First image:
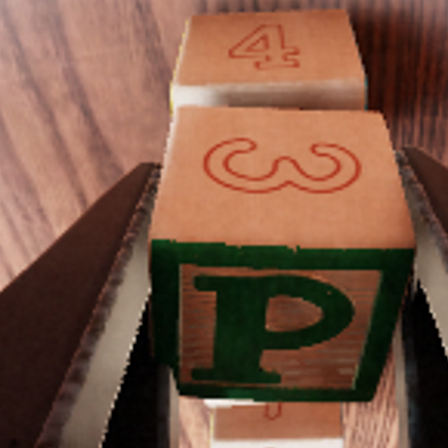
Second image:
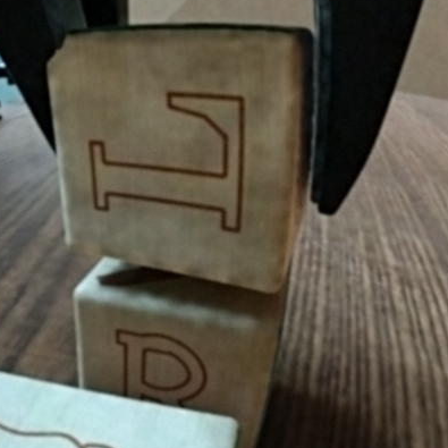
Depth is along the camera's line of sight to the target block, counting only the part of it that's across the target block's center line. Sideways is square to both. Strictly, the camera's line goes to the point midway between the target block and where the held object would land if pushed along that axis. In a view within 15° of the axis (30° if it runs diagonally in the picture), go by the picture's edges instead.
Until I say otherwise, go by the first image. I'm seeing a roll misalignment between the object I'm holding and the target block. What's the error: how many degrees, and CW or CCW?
5° CW

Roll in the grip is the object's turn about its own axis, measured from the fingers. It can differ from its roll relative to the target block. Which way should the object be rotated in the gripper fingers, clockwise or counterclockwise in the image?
Counterclockwise

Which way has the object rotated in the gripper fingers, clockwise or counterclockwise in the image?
Clockwise

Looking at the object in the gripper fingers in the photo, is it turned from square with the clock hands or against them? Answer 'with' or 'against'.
with
